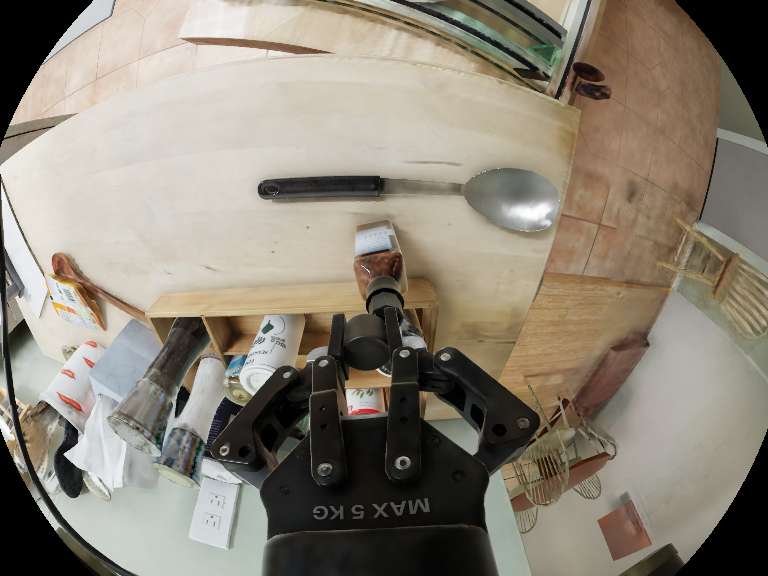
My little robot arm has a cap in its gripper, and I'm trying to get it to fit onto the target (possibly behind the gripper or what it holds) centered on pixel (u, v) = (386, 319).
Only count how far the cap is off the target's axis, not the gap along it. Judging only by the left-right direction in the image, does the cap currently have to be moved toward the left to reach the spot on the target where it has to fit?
No
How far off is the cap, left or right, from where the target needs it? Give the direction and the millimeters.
13 mm left
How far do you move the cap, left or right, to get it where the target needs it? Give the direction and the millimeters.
13 mm right
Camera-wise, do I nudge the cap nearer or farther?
nearer
